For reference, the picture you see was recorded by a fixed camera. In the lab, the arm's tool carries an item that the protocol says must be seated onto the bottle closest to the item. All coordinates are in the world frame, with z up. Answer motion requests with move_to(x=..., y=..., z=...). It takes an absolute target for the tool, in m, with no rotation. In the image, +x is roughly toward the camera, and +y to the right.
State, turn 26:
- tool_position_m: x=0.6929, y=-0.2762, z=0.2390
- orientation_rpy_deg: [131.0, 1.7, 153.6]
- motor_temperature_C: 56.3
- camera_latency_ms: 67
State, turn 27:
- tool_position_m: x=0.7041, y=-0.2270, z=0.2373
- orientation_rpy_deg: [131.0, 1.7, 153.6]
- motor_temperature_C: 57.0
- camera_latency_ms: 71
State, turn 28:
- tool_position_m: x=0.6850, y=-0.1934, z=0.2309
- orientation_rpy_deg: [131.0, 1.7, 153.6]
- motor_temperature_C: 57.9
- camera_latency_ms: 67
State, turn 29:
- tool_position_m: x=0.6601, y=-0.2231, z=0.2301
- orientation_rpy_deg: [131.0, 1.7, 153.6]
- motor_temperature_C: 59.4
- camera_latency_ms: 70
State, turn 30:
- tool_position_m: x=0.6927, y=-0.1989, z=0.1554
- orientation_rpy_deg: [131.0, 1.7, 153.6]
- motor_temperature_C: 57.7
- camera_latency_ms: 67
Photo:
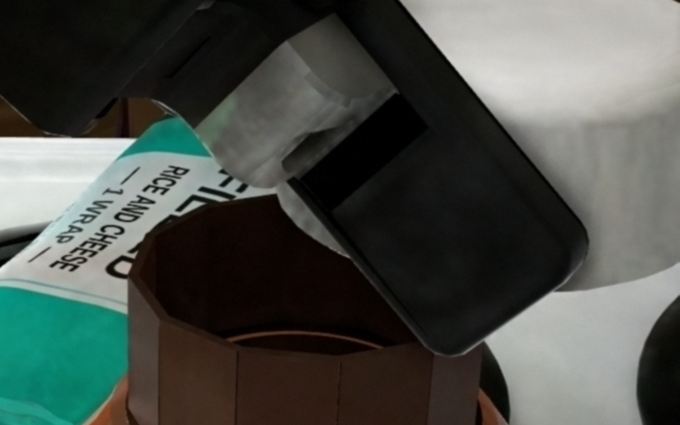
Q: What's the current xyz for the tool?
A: x=0.6927, y=-0.1989, z=0.1554
